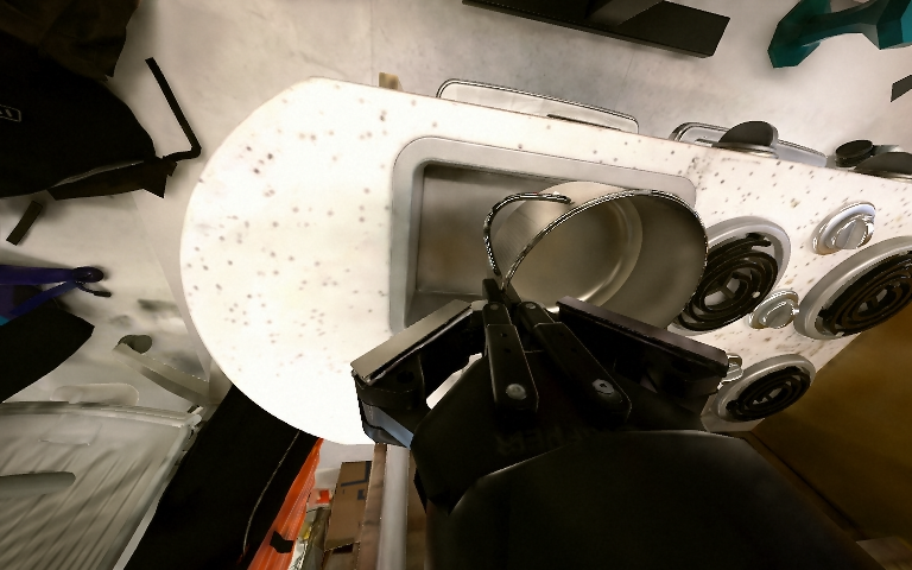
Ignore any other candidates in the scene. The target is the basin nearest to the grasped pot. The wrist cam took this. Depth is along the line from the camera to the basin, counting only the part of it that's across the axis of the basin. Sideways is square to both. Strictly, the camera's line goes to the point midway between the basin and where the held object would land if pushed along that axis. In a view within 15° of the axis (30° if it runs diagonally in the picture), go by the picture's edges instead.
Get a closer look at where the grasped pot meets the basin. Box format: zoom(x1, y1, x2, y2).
zoom(350, 0, 900, 550)
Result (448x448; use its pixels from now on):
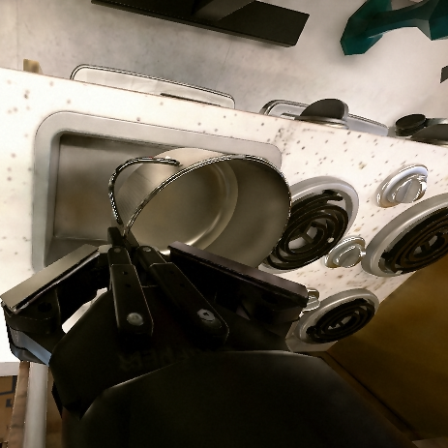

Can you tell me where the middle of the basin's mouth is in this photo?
x=149, y=221

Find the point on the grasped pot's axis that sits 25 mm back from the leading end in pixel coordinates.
x=180, y=220

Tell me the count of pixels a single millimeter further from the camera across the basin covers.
0.7

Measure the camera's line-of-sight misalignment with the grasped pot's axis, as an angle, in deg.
37

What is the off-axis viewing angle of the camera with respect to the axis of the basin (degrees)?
35

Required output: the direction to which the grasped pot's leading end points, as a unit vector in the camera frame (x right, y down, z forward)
[-0.13, -0.52, 0.84]

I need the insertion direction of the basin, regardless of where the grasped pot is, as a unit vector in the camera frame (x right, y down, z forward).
[-0.11, -0.50, 0.86]

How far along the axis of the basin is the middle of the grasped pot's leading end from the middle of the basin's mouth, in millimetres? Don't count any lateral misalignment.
19.9 mm

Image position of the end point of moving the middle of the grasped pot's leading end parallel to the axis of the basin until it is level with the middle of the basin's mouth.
x=159, y=201

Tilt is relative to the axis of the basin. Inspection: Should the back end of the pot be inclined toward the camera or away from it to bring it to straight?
The back end should be inclined 2° toward the camera.

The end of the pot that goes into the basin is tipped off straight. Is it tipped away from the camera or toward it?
toward

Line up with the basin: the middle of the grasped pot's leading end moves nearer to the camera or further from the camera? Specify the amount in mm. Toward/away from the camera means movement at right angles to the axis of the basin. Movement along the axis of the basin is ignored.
11.3 mm further

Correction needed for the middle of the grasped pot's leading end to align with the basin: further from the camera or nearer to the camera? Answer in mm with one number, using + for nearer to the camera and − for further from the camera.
-11.3
